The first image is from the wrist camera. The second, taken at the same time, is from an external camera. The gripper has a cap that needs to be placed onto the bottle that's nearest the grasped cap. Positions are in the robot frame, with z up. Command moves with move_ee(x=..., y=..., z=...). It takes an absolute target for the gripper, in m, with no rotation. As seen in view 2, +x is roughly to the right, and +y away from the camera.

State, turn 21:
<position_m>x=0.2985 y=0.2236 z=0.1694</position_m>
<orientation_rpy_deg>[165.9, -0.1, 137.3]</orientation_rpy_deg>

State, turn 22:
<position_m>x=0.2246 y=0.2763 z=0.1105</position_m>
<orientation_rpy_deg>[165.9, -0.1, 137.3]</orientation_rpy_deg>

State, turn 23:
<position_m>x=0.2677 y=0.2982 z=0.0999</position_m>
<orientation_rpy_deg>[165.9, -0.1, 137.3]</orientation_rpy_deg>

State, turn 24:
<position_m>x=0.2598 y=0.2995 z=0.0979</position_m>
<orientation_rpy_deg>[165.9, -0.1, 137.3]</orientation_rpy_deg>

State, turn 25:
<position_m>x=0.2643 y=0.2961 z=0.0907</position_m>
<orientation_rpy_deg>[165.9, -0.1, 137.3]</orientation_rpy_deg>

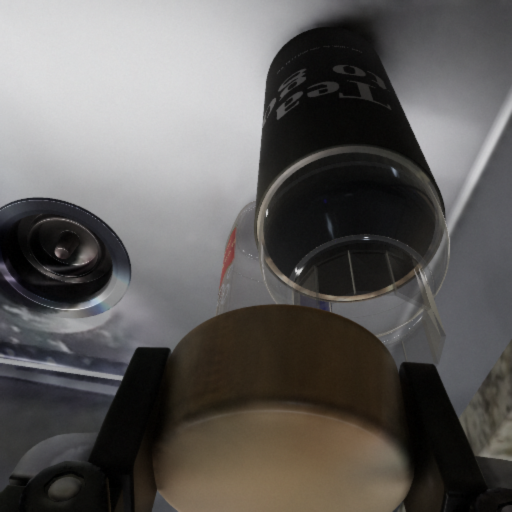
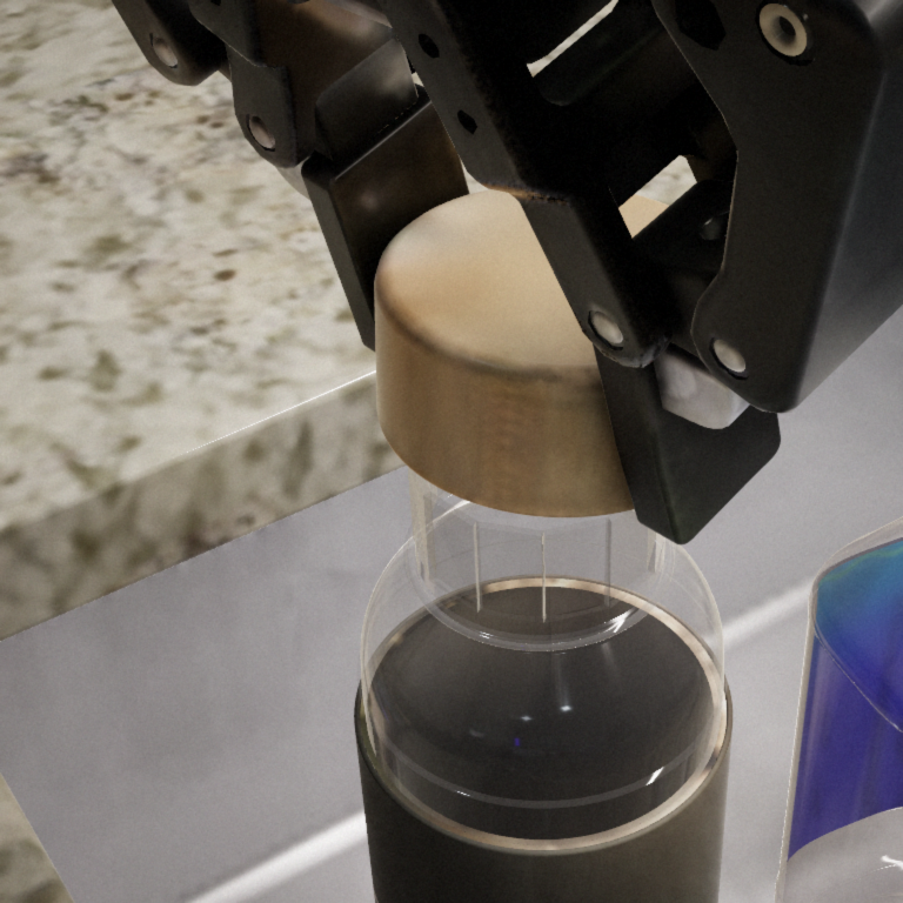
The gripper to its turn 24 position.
move_ee(x=0.2598, y=0.2995, z=0.0979)

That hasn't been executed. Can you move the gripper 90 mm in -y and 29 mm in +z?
move_ee(x=0.2643, y=0.2061, z=0.1197)

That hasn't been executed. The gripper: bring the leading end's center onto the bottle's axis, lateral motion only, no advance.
move_ee(x=0.2601, y=0.3298, z=0.0907)
